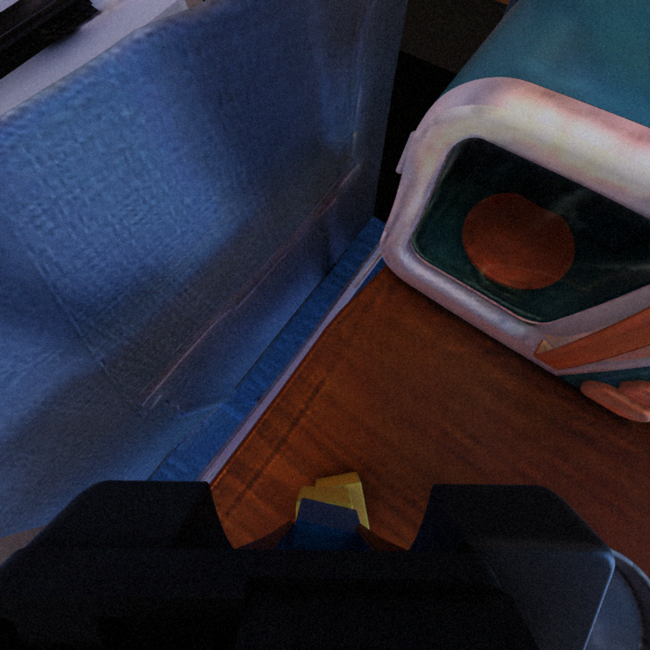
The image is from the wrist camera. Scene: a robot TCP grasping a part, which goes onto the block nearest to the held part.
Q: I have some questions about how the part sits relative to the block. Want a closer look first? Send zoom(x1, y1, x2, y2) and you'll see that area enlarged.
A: zoom(230, 430, 390, 590)
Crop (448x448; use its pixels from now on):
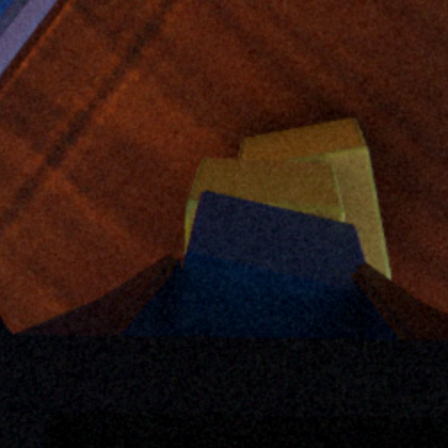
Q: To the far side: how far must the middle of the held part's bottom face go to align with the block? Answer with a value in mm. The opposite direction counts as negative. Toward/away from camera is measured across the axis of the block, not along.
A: 1
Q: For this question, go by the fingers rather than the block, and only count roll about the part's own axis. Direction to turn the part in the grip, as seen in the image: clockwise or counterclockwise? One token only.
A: counterclockwise
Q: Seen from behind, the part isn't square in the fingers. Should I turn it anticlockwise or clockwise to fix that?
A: anticlockwise
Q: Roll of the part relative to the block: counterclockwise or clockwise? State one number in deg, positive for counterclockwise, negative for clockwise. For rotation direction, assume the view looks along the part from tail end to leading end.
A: -11
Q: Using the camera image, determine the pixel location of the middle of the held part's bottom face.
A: (262, 298)
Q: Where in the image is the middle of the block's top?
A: (264, 300)
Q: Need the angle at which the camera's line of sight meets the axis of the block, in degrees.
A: 21 degrees
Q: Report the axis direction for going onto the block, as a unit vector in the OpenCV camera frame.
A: [0.01, 0.27, 0.96]
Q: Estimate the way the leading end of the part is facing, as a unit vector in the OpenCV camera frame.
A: [0.00, 0.25, 0.97]
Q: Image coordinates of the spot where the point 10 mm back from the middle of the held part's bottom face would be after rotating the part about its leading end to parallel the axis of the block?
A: (261, 325)
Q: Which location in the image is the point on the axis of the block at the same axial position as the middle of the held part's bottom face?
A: (264, 302)
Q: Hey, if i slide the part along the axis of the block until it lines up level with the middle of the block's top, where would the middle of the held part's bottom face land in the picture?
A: (262, 296)
